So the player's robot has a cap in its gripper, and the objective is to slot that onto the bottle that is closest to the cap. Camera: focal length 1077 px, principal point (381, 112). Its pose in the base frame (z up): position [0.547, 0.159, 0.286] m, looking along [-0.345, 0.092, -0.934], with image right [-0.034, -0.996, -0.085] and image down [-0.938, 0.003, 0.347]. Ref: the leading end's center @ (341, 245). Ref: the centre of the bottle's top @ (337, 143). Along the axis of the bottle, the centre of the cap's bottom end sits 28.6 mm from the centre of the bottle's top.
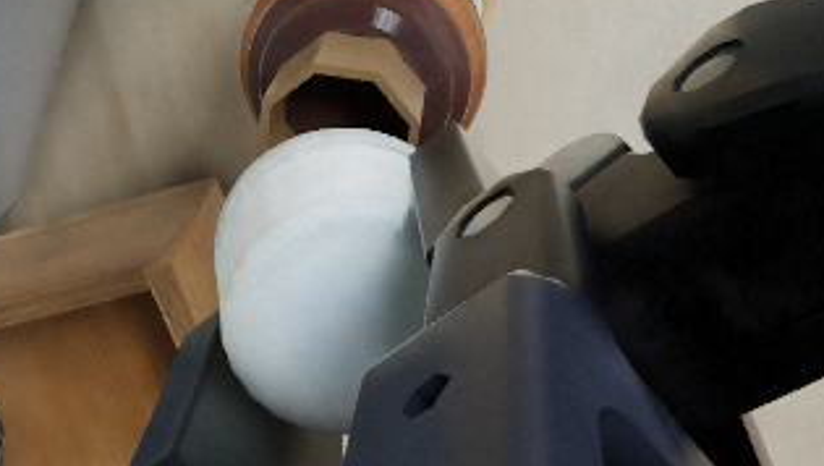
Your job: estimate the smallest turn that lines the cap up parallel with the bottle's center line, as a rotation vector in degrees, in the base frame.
[-11, -1, 0]
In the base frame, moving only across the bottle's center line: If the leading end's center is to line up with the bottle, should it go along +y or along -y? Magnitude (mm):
+y, 4 mm
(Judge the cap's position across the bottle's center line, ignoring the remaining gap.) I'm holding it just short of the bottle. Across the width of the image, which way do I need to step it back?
To the left.
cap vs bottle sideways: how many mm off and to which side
4 mm, right
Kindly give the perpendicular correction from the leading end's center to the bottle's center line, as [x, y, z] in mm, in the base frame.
[1.7, 4.0, 0.0]
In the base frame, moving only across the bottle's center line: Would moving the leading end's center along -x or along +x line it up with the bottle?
+x
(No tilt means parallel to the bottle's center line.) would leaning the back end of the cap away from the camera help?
yes
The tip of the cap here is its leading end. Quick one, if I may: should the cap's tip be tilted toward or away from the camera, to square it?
Toward
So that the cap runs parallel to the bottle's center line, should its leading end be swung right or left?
Right
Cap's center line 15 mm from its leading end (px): (352, 307)
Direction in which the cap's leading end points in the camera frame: [-0.11, -0.32, 0.94]
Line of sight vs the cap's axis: 26°
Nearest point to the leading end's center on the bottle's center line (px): (307, 232)
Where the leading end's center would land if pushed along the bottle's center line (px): (365, 153)
